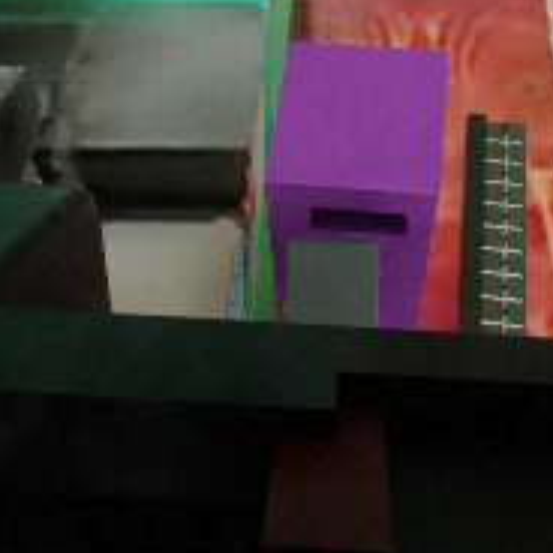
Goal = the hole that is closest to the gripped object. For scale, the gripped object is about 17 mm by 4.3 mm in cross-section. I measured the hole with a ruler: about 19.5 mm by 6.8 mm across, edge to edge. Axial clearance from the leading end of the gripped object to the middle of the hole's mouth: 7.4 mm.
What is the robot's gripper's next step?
Tilt the gripped object's rear end 5 deg left and 14 deg closer to the camera, pivoting on its leading end. Twist it 2 deg clockwise, as seen from its rear end. Shift the gripped object 4.1 mm right and 3.9 mm farther from the camera. Then guide it straight in.

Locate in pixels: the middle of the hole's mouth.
[357, 221]

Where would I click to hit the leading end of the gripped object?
[333, 238]

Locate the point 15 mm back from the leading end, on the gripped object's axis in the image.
[331, 315]

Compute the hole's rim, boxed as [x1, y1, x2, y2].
[307, 207, 408, 236]

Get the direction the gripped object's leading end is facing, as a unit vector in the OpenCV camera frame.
[0.04, -0.97, 0.26]

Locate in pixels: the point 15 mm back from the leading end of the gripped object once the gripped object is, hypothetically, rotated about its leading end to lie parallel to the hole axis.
[324, 306]

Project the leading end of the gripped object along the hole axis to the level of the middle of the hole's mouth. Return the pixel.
[337, 206]
